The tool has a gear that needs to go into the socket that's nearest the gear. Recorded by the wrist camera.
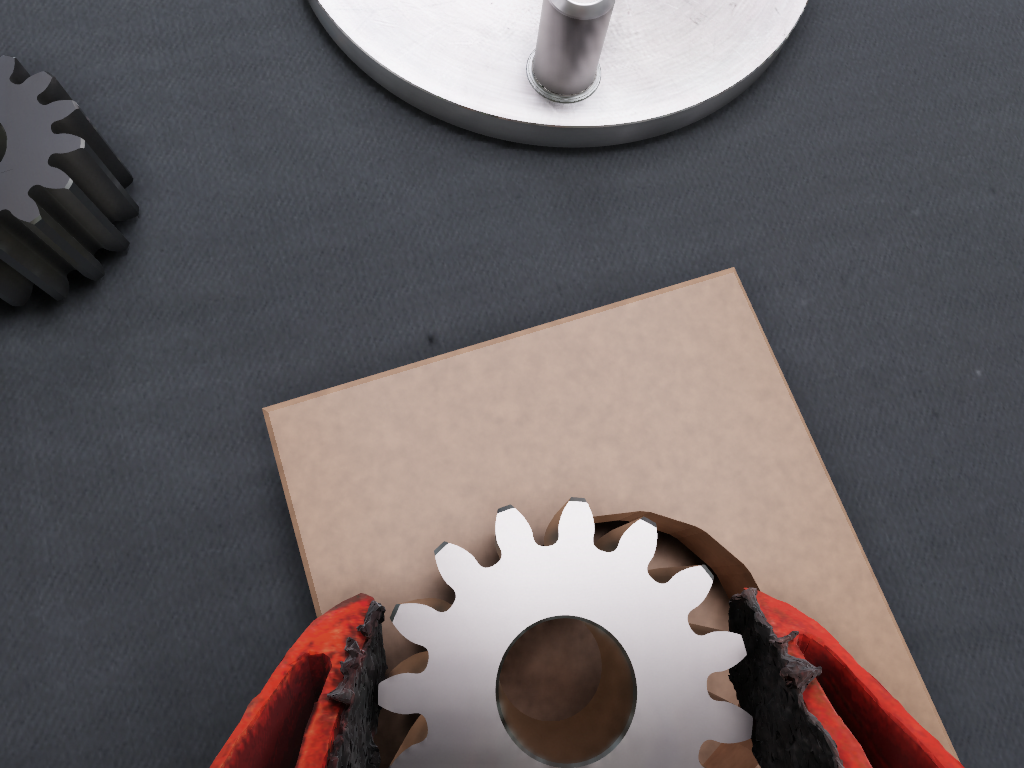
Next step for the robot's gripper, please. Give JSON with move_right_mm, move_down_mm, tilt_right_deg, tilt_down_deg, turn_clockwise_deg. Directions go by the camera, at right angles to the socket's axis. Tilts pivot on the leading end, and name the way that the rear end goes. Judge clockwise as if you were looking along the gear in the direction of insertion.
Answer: {"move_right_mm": 14.1, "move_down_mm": -0.2, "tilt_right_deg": 3, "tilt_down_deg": -1, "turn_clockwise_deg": 0}
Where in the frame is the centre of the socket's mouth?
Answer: (640, 660)
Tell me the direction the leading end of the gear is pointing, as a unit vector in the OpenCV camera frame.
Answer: [-0.02, 0.26, 0.96]
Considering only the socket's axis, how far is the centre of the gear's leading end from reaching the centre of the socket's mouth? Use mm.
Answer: Unclear when looking along the axis: about 0 to 7 mm. A side view would settle it.
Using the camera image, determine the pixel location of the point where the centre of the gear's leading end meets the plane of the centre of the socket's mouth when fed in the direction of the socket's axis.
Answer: (546, 662)
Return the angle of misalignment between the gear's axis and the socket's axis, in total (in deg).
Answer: 3 degrees
